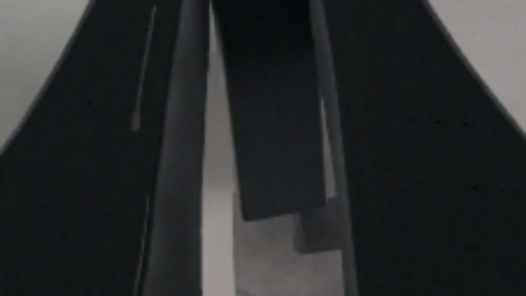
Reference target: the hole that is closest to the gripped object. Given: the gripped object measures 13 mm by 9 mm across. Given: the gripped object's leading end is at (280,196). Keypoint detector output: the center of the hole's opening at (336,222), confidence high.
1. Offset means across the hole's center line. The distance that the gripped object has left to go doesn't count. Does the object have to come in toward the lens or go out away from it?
out
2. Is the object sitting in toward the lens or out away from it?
in
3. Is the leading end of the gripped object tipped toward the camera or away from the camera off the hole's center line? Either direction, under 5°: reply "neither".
neither
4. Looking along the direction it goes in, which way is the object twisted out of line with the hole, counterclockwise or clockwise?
It's twisted 8° counterclockwise out of line.
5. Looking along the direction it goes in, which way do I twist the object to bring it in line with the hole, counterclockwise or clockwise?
Twist it 8° clockwise.
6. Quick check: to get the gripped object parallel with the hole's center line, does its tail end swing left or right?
left
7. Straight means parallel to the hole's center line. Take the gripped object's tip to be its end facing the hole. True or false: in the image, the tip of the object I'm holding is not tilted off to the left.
False
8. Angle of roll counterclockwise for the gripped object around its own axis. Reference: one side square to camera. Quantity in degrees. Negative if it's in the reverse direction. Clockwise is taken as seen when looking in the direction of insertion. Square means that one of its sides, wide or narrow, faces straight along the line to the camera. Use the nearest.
8
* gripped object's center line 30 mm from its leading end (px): (267,45)
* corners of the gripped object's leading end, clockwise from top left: (233,182), (315,166), (329,211), (243,227)
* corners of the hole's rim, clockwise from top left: (289,203), (377,190), (387,242), (294,256)
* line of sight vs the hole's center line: 40°
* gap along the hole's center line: 12 mm
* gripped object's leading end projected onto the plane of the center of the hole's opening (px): (294,248)
